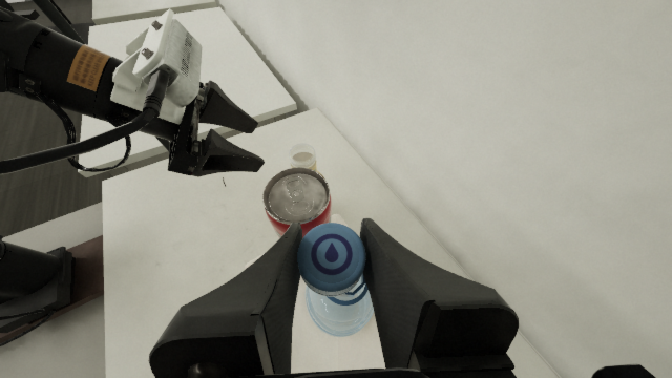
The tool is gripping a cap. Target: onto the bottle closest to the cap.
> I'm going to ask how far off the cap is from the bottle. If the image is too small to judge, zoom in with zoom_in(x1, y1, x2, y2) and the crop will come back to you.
zoom_in(260, 190, 390, 320)
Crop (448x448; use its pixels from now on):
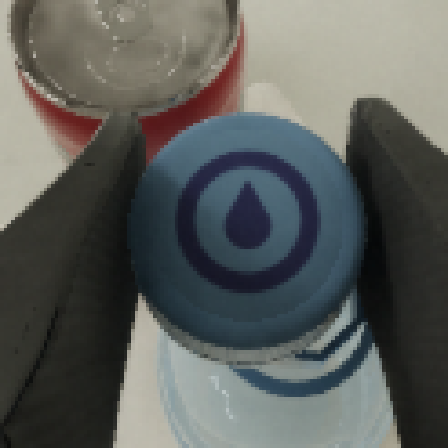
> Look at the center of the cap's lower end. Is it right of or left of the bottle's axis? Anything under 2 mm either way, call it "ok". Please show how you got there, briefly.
Lower end at (246, 245), bottle at (296, 285)
Gap along the axis ≈ 30.5 mm
Pushed straight on, it lands at (245, 294)
Its miss has a component of 51.8 px left
Scale that way ≈ 5.68 px/mm
Offset = 51.8 / 5.68 = 9.1 mm
Answer: left
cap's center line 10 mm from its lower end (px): (247, 225)
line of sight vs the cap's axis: 15°
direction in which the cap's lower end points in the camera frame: [-0.03, 0.55, 0.83]
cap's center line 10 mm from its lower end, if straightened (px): (247, 224)
